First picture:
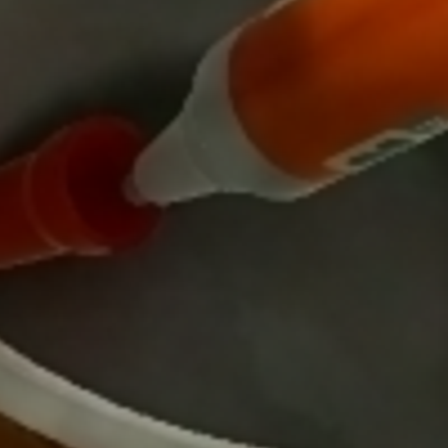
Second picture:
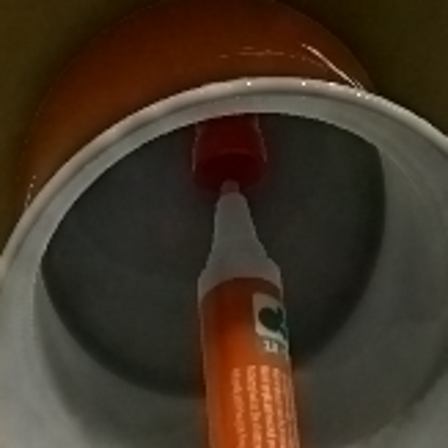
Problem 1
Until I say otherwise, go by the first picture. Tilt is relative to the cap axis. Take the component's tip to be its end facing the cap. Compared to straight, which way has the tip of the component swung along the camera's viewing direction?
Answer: Away from the camera

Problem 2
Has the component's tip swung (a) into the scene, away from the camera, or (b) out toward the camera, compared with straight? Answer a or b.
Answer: a

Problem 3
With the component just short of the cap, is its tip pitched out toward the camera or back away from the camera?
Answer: Back away from the camera

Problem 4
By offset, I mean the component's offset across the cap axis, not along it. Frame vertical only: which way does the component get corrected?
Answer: Toward the top

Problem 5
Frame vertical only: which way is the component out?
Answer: Toward the bottom

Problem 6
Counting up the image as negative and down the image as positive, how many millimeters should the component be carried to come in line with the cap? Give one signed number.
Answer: -2 mm

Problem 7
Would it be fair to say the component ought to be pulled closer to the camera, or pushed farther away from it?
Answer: pulled

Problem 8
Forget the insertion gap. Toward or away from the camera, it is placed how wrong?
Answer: Too far away from the camera

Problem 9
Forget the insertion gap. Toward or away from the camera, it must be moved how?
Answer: Toward the camera

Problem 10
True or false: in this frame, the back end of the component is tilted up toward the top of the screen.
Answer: True

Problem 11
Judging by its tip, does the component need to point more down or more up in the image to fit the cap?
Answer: up
